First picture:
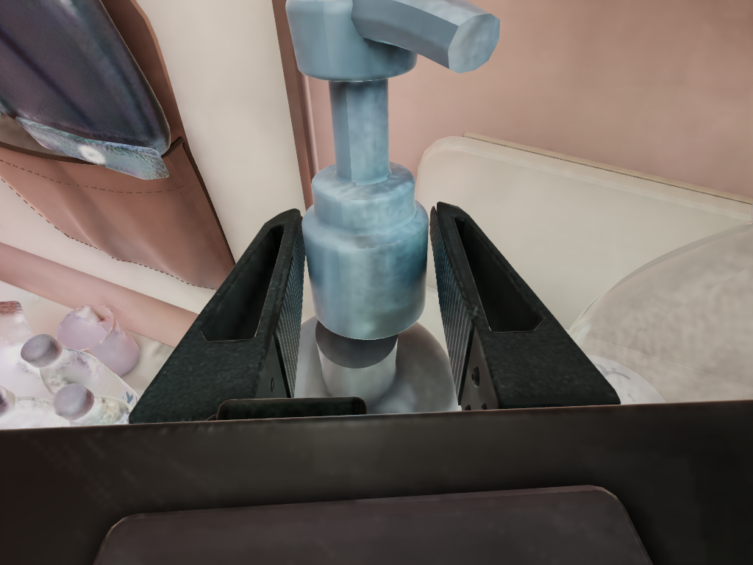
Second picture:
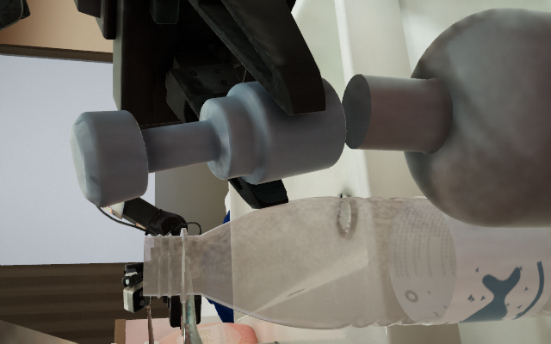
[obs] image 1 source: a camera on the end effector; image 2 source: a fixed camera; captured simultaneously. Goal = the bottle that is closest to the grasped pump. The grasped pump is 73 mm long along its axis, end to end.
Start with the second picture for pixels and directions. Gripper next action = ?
Swing the grasped pump's back end 10° toward the top of the picture and 15° to the far side, pivoting on its leading end. Shift the grasped pump 3.9 mm toward the top of the picture and 1.1 mm to the near side. Then guide it straight on.

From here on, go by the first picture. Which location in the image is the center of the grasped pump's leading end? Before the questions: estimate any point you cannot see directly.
(369, 302)

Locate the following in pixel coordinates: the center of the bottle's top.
(356, 330)

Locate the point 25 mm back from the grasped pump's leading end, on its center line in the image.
(365, 219)

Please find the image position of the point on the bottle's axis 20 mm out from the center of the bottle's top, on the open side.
(354, 290)

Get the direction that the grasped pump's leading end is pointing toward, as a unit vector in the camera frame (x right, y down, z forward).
[0.03, 0.80, 0.60]

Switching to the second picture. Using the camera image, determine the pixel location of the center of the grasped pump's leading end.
(318, 122)

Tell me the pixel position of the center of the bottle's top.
(354, 111)

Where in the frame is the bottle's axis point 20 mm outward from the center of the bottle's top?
(294, 108)

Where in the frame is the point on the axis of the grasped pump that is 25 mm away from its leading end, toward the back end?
(247, 134)

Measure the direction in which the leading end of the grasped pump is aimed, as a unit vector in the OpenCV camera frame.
[0.86, -0.18, 0.47]

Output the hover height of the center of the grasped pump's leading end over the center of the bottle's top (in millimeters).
11.6 mm

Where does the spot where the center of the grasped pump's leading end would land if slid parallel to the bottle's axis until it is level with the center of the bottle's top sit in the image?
(352, 124)

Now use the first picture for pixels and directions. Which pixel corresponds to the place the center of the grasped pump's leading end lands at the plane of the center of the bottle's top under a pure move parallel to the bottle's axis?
(369, 324)

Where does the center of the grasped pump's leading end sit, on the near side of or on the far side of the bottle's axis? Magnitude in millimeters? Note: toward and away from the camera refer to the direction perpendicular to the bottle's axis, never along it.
Far side, 1.7 mm

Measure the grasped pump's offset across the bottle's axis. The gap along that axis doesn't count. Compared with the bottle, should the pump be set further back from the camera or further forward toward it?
Further forward
